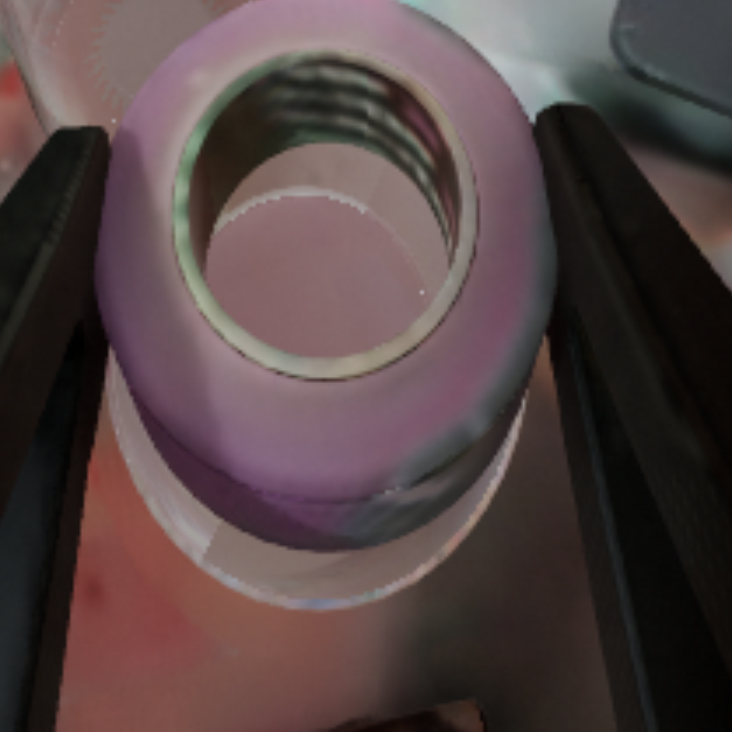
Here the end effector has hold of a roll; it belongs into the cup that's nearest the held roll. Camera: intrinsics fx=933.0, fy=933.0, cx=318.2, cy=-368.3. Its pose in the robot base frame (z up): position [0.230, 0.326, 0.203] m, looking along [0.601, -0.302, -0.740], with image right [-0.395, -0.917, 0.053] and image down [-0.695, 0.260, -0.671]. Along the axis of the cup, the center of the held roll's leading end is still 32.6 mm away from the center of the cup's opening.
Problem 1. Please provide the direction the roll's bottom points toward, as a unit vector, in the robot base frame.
[-0.22, 0.02, -0.98]
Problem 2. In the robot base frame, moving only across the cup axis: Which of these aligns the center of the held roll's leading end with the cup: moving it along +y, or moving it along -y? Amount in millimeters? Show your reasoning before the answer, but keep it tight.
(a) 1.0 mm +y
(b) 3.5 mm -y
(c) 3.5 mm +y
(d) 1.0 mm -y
Move right ≈ 0.9 mm, along [-0.40, -0.92, 0.00]
Move toward the bottom of the picture ≈ -0.5 mm, along [-0.92, 0.40, 0.00]
y: 0.9 × -0.92 + -0.5 × 0.4 = -1.0 mm
So: d
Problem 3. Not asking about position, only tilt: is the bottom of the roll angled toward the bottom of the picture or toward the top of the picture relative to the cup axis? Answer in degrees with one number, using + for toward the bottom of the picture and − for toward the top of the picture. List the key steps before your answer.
Bottom at (327, 268)
10 mm back along its center line: (325, 225)
If it were straight, that would be at (333, 250)
The difference has a component of 25.3 px toward the top of the picture
At about 12.25 px/mm, that's 25.3 / 12.25 = 2.1 mm
Its top leans asin(2.1 / 10) = 12° that way, so its bottom points toward the bottom of the picture
So: +12
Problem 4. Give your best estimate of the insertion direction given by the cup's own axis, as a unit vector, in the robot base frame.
[0.00, 0.00, -1.00]
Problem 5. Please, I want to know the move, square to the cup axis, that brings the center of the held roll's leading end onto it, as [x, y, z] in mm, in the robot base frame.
[0.1, -1.1, 0.0]
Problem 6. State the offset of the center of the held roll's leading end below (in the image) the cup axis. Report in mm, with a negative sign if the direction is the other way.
+0.5
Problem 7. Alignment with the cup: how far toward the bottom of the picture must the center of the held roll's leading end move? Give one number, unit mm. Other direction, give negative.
-0.5
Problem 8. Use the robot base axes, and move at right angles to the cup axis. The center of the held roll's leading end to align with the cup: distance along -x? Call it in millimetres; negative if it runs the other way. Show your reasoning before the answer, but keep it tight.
Move right ≈ 0.9 mm, along [-0.40, -0.92, 0.00]
Move toward the bottom of the picture ≈ -0.5 mm, along [-0.92, 0.40, 0.00]
x: 0.9 × -0.4 + -0.5 × -0.92 = 0.1 mm
So: -0.1
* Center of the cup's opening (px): (319, 305)
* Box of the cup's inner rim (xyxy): [110, 85, 522, 595]
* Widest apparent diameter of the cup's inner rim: 510 px
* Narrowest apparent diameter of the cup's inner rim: 412 px
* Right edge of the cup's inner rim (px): (523, 306)
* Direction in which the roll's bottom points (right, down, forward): [0.02, 0.81, 0.59]
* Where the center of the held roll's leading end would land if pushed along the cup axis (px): (311, 309)
